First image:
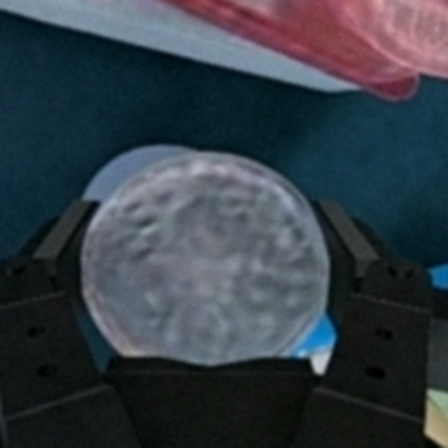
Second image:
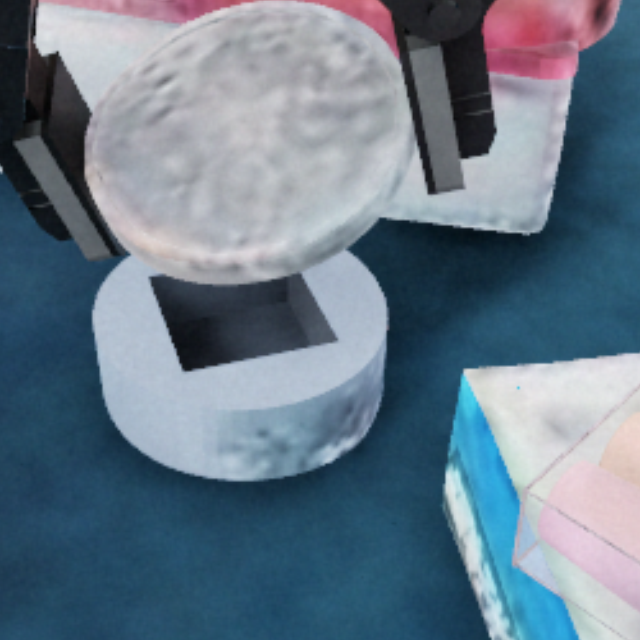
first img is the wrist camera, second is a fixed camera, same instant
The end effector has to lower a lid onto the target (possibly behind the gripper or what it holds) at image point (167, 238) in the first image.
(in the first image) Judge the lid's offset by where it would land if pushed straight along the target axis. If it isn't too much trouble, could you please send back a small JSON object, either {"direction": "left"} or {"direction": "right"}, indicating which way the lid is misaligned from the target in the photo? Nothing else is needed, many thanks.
{"direction": "right"}
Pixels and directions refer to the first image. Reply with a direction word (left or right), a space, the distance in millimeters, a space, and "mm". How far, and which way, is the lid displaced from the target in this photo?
right 2.7 mm
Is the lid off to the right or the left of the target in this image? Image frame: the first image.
The right
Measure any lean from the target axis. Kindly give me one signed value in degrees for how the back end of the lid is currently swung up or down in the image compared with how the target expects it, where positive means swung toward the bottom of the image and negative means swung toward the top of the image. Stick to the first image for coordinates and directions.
+20°
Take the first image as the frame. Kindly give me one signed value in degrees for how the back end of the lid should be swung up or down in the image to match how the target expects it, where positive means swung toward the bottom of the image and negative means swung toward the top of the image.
-20°
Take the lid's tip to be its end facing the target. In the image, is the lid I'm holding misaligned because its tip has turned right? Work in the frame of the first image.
Yes
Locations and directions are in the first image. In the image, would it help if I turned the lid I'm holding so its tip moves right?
No
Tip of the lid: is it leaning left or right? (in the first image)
Right.
